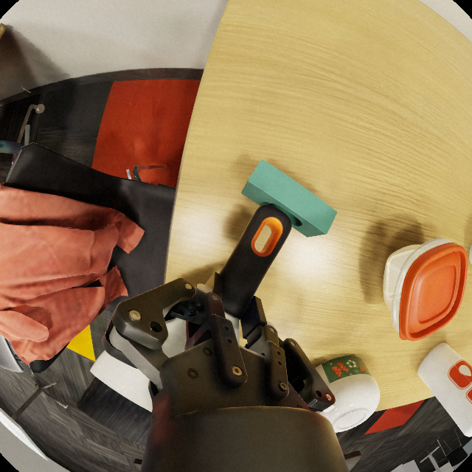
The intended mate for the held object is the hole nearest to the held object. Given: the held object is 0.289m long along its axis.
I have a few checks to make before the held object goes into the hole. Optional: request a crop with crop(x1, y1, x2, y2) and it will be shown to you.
crop(160, 150, 350, 340)
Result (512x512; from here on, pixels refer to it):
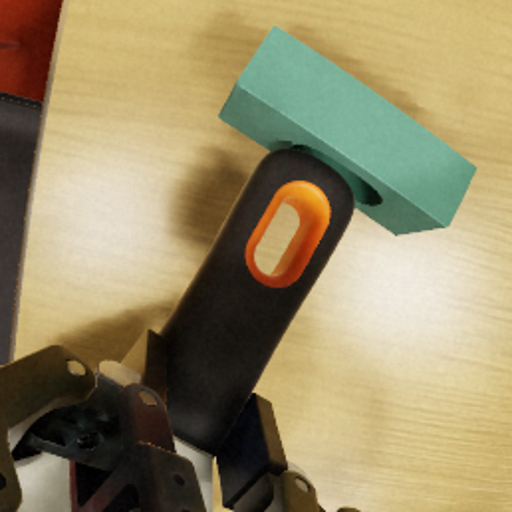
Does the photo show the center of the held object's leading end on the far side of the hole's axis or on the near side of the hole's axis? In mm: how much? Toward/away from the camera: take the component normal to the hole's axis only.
Hard to tell from this view: probably between 9 mm to the near side and 1 mm to the far side. A closer look or another angle would help.
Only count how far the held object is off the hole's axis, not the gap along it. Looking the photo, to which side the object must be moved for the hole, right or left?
Right
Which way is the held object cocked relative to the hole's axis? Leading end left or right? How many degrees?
0°
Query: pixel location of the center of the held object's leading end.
(320, 165)
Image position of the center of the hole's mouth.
(335, 175)
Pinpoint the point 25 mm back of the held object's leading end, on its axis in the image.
(284, 226)
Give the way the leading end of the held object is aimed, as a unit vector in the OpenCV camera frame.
[0.53, -0.84, 0.13]
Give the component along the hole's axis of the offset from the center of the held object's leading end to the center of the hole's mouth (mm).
2
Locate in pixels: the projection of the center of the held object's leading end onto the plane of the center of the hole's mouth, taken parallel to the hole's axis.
(322, 161)
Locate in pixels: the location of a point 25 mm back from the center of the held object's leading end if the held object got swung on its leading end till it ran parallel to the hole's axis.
(284, 226)
